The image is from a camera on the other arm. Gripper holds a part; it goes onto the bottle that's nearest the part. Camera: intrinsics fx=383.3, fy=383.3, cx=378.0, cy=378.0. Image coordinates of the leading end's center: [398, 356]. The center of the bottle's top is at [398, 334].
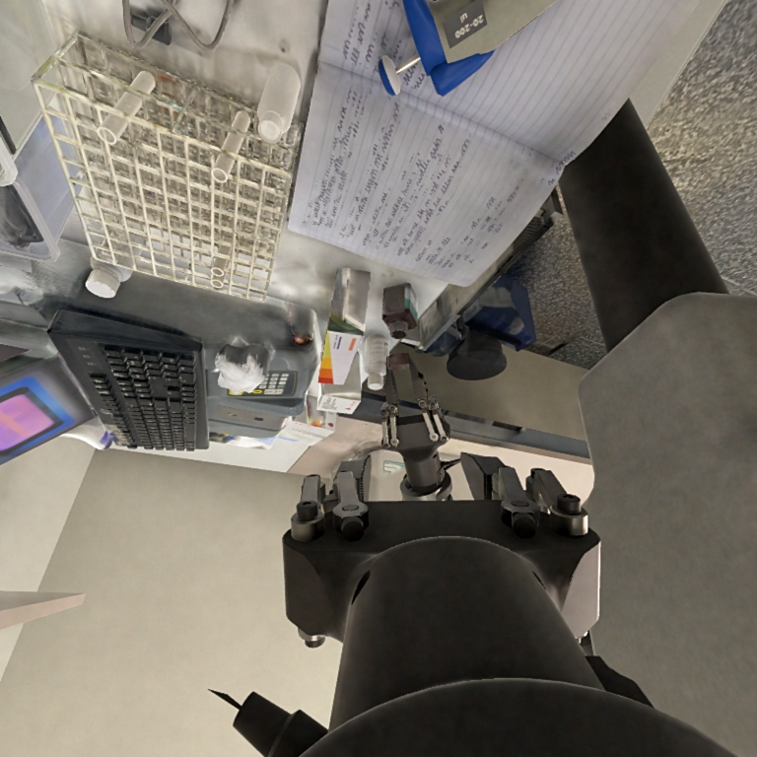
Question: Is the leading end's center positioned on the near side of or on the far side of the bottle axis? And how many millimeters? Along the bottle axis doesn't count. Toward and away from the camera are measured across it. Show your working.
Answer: Leading end at [398, 356], bottle at [398, 334]
Gap along the axis ≈ 28.4 mm
Pushed straight on, it lands at [398, 337]
Its miss has a component of 2.8 px to the far side
Scale that way ≈ 0.45 px/mm
Offset = 2.8 / 0.45 = 6.2 mm
Answer: 6.2 mm to the far side

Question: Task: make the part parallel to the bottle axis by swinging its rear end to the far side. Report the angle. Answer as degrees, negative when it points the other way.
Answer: -13

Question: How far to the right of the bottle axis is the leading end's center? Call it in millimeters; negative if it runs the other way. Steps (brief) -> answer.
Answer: Leading end at [398, 356], bottle at [398, 334]
Gap along the axis ≈ 28.4 mm
Pushed straight on, it lands at [398, 337]
Its miss has a component of 0.4 px left
Scale that way ≈ 0.78 px/mm
Offset = 0.4 / 0.78 = 0.5 mm
Answer: -0.5

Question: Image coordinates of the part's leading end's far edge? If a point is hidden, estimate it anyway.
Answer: [397, 359]

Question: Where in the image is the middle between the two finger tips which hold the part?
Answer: [397, 354]

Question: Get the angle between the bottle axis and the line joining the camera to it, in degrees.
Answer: 55

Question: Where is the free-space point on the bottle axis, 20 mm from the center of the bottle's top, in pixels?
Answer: [398, 347]

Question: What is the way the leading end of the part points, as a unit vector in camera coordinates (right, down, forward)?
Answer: [-0.08, -0.96, 0.26]

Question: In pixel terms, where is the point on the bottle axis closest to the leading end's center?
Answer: [398, 353]

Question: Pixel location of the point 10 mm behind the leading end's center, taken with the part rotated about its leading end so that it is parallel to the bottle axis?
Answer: [398, 363]
